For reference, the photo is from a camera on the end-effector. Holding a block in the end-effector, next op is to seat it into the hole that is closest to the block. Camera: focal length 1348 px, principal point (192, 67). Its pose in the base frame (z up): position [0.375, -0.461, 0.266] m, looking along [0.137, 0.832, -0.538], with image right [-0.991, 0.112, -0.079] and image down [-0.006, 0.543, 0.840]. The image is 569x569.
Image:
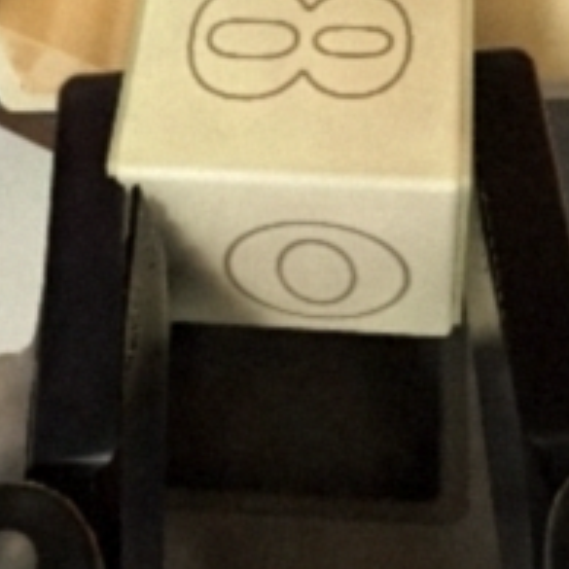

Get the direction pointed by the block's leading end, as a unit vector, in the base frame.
[0.00, 1.00, 0.04]
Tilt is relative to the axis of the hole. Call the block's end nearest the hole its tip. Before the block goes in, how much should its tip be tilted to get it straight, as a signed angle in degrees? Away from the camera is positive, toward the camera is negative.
+2.6°
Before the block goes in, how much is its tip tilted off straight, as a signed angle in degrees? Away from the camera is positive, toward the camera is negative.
-2.6°
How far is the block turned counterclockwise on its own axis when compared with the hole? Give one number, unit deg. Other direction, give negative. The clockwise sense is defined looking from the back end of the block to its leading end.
-1.6
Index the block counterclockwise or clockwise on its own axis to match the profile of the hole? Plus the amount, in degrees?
counterclockwise, 1.6 deg
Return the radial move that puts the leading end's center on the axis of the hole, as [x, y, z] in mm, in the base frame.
[2.2, 0.0, 7.9]
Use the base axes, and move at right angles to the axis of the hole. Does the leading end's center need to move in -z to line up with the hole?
no
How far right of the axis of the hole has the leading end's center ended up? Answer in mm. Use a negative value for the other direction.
2.8
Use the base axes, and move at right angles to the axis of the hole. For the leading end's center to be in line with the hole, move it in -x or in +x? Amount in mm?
+x, 2.2 mm
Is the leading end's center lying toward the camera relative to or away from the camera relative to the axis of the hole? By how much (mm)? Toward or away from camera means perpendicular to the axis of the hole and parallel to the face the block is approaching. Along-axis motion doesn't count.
away, 7.7 mm
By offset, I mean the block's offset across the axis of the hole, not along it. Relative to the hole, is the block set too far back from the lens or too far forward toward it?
Too far back from the lens, 7.7 mm.
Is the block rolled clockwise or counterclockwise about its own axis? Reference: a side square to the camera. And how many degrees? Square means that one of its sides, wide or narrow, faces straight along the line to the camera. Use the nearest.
clockwise, 7.1 deg
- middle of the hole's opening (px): (297, 357)
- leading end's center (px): (315, 207)
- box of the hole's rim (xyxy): [139, 228, 448, 504]
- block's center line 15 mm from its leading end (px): (310, 129)
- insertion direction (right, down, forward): [0.09, 0.54, 0.83]
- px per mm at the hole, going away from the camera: 8.2
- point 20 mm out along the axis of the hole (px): (292, 287)
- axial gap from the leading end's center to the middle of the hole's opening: 23.1 mm
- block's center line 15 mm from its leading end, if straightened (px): (313, 135)
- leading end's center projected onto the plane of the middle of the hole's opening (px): (318, 295)
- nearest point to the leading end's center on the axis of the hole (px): (292, 275)
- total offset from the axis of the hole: 8.2 mm
